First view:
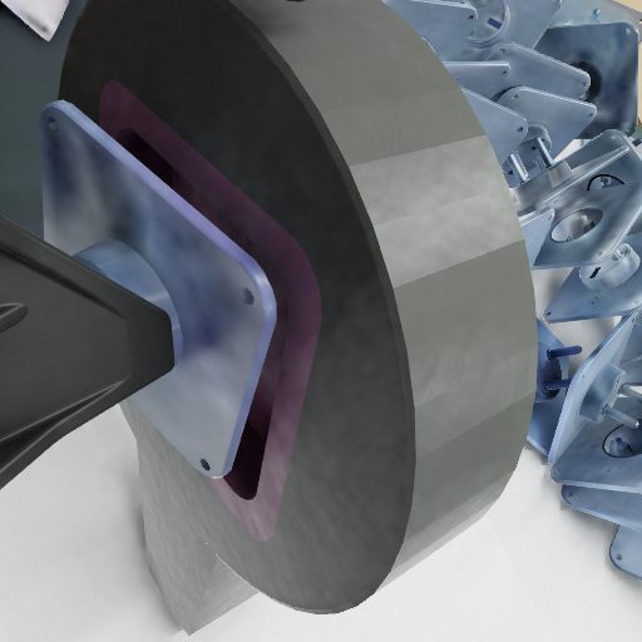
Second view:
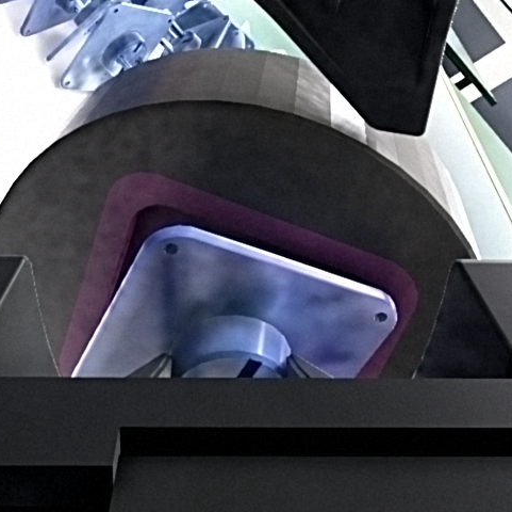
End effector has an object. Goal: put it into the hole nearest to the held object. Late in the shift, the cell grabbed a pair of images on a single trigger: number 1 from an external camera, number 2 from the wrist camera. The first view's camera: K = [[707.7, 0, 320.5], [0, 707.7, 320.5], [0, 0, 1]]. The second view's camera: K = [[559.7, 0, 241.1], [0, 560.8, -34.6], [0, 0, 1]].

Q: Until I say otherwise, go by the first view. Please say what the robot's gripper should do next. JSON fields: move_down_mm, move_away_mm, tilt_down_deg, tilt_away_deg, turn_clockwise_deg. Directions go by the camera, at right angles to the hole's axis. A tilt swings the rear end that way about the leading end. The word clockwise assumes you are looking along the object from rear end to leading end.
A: {"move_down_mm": 6.1, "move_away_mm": 6.6, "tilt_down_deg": -9, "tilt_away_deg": 6, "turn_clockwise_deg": -8}

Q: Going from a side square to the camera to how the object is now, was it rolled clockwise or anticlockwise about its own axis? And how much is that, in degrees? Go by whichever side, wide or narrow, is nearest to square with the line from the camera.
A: 34.6 deg anticlockwise

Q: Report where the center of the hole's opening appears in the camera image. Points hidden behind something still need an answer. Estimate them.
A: (184, 318)

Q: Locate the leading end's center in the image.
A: (146, 300)

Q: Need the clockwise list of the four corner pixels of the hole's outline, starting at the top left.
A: (114, 111), (296, 283), (252, 516), (117, 339)

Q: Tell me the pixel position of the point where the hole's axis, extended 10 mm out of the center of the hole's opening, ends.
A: (144, 332)

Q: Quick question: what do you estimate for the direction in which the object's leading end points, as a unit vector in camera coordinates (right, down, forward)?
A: [0.65, -0.43, 0.62]

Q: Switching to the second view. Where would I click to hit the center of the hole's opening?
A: (224, 335)

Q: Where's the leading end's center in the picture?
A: (229, 345)

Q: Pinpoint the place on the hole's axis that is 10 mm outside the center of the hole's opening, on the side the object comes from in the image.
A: (217, 370)

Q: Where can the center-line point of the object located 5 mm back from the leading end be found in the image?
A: (230, 366)

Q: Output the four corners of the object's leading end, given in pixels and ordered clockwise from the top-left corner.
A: (159, 212), (408, 296), (286, 451), (62, 391)

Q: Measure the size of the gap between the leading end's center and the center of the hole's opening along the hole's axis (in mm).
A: 9.8

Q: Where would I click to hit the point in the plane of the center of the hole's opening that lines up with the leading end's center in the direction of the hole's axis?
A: (235, 312)

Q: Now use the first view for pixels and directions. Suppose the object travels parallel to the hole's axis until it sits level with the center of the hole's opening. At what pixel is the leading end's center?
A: (187, 288)

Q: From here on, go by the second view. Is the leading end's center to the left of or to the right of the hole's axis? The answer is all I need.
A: Right

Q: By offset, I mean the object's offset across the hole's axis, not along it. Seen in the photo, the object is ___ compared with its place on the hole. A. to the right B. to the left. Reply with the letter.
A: A
